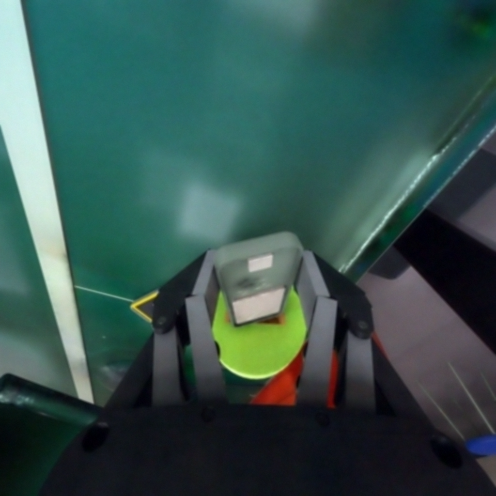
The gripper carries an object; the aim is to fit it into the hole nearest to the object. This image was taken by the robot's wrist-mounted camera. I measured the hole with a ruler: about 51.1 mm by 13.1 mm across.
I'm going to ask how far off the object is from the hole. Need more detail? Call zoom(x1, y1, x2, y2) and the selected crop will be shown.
zoom(190, 230, 310, 350)
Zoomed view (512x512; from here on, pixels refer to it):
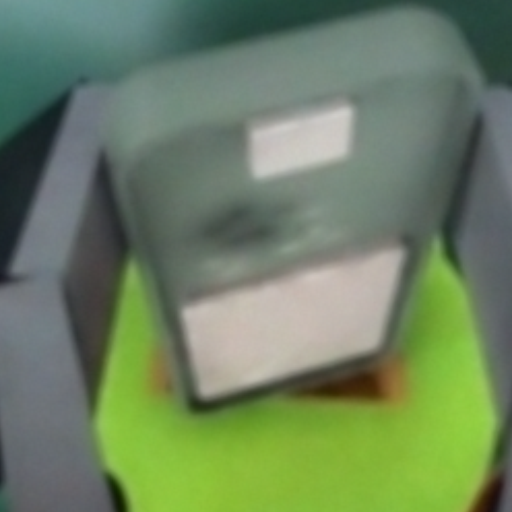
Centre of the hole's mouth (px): (278, 367)
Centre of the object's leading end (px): (283, 367)
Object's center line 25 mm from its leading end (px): (284, 327)
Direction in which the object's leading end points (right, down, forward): [0.02, 0.60, 0.80]
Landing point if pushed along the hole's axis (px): (283, 374)
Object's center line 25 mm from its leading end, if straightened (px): (285, 327)
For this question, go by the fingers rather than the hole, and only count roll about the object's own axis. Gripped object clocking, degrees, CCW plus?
+17°
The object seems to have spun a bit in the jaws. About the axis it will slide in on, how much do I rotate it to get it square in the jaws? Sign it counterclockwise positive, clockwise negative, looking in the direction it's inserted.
-17°
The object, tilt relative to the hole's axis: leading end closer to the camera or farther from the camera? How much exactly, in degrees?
0°
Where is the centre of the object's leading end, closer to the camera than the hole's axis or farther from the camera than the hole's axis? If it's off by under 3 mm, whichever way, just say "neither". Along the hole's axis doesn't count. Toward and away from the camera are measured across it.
neither
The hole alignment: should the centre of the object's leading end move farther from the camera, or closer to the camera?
Farther
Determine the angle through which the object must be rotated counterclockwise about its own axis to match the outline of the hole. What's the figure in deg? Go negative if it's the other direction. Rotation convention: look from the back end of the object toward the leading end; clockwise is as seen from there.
-18
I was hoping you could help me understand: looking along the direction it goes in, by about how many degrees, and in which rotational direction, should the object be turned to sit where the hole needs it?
18° clockwise
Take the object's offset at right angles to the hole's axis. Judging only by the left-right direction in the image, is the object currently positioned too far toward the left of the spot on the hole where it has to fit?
No
